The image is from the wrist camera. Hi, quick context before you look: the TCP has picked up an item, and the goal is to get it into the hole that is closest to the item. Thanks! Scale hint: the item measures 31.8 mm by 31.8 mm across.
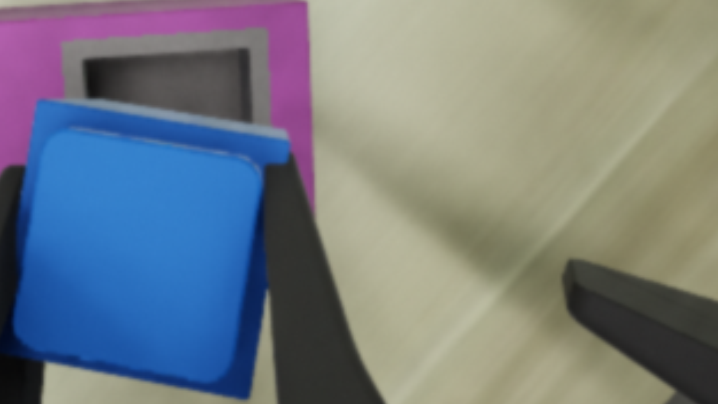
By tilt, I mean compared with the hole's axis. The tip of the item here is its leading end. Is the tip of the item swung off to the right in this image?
Yes.
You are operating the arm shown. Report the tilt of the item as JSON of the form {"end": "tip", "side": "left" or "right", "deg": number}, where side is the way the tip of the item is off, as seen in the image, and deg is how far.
{"end": "tip", "side": "right", "deg": 10}
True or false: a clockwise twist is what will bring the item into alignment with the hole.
False
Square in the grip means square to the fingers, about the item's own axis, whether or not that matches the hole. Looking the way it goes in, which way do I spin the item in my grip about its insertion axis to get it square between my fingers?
Counterclockwise
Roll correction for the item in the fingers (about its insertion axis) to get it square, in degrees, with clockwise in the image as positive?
-11°
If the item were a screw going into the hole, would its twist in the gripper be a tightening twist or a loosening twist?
It would be a tightening twist of 11 degrees.
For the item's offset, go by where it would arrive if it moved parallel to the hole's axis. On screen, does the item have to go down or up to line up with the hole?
Up
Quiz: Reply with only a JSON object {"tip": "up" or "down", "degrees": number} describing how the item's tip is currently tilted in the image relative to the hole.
{"tip": "down", "degrees": 11}
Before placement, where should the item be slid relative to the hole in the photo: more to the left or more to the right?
It should be slid more to the right.
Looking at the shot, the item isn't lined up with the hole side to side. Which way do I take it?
Right
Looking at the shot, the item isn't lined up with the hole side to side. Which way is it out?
Left
